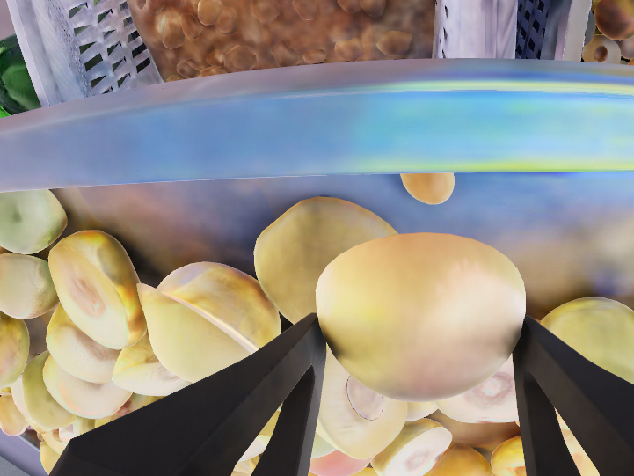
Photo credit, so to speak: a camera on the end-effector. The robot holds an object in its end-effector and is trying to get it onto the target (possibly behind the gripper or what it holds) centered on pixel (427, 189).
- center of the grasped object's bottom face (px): (421, 303)
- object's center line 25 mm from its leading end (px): (421, 390)
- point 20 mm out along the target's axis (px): (428, 227)
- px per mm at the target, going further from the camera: 2.4
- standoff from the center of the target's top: 46.4 mm
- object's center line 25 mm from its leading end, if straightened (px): (421, 386)
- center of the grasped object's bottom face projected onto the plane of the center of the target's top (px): (421, 198)
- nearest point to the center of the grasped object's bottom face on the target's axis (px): (429, 294)
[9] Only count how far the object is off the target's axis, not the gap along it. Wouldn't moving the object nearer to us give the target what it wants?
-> Yes
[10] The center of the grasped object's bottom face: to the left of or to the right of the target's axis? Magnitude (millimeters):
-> left, 2.0 mm
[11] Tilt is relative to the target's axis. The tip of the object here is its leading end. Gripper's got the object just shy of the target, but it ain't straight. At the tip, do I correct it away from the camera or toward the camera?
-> Away
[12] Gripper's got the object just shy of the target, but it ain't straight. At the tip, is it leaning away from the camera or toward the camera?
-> Toward
